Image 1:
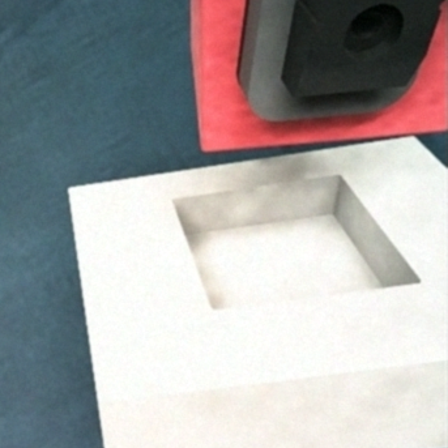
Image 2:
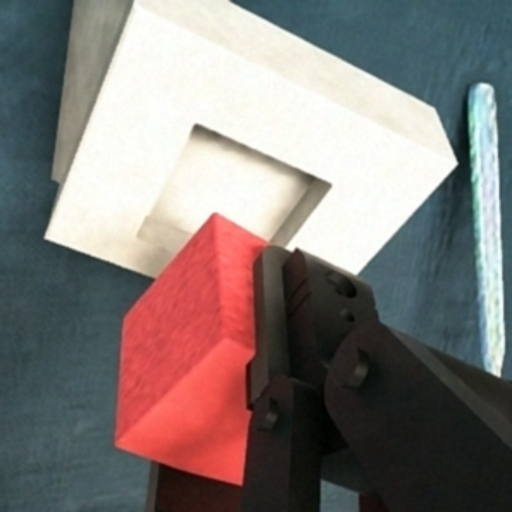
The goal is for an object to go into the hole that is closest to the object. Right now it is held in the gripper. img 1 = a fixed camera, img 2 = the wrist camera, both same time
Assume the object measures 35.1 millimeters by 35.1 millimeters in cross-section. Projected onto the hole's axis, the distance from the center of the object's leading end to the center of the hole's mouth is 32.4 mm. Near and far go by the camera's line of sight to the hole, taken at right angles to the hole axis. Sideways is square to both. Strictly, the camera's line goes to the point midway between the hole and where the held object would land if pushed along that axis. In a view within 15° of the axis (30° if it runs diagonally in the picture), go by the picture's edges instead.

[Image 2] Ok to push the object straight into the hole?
Not yet. Swing the object's rear end 3.6° left and 2.4° farther from the camera, pivoting on its leading end. Turn it 9.8° counterclockwise, as seen from its rear end. Then guide it straight in.

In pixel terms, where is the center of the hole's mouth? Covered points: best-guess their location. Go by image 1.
x=282, y=235

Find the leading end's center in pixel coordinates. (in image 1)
x=301, y=86

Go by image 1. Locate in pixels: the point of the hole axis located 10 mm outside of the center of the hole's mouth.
x=287, y=194

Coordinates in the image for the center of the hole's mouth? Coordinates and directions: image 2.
x=229, y=212

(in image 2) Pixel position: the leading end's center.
x=231, y=301

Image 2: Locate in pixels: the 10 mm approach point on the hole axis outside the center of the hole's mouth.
x=230, y=237

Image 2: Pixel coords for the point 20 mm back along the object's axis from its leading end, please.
x=237, y=369

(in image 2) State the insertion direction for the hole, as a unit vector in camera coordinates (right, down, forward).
[0.04, -0.75, 0.66]

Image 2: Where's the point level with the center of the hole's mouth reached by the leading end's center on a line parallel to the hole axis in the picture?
x=230, y=211

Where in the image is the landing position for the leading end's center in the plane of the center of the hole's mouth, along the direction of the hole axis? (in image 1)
x=282, y=236
